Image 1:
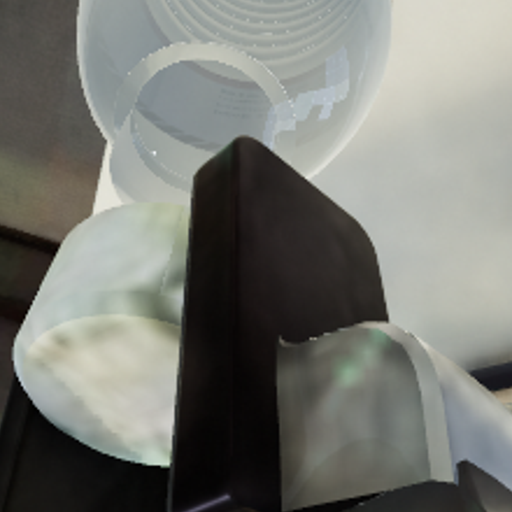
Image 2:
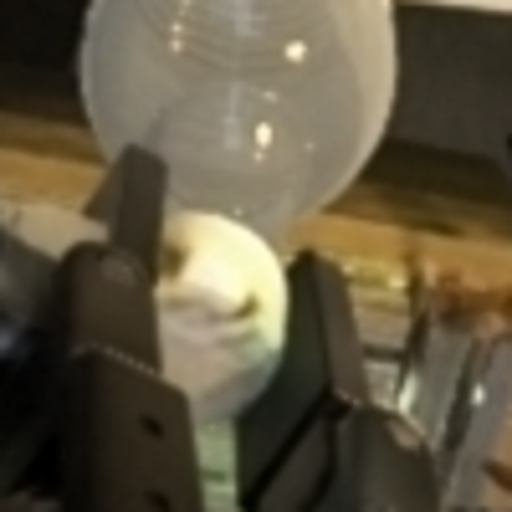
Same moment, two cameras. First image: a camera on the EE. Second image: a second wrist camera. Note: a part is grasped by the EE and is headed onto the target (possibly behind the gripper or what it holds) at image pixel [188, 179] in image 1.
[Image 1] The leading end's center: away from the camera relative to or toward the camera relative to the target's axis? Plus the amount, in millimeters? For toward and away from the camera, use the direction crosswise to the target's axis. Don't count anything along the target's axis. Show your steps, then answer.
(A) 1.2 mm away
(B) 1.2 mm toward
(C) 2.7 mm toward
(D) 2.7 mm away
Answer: Image 1: leading end at [170, 297], target at [188, 179]
Image 2: leading end at [191, 291], target at [221, 205]
Let g be the gap along the axis, d the offset away from image 1's camera, and s the offset to the right in image 1
s ≈ 2.2 mm
In image 1 it looks 13.4 mm out along the axis: 0.6 g + 0.8 d - 0.02 s = 13.4
In image 2 it looks -2.8 mm across the axis (right is positive): 1.0 d - 0.03 s = -2.8
Solving: g = 26.1 mm, d = -2.7 mm
Answer: C

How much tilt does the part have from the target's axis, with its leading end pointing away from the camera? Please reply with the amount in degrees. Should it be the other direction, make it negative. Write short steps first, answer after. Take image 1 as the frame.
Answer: If it were straight, the part would be seen about 48° from end-on
It's seen about 47° from end-on
Its back end leans 48 - 47 = 1° toward the camera, so its leading end points away from the camera
Answer: 1

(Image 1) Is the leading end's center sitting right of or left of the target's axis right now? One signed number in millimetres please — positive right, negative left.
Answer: 2.2

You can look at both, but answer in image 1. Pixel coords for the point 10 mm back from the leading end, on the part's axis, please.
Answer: [152, 367]

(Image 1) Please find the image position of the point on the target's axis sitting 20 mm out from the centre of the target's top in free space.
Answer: [158, 272]

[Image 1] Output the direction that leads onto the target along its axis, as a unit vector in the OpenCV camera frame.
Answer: [0.16, -0.66, 0.73]

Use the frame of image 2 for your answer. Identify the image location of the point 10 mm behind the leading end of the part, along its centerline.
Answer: [184, 335]

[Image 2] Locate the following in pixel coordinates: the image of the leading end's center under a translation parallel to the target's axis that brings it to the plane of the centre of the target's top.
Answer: [205, 191]

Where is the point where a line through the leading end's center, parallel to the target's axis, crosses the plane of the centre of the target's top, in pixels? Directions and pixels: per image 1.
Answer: [207, 169]

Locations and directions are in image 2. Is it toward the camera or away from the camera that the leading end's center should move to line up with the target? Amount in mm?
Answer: away, 2.1 mm

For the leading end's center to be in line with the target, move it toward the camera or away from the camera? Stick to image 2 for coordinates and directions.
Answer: away
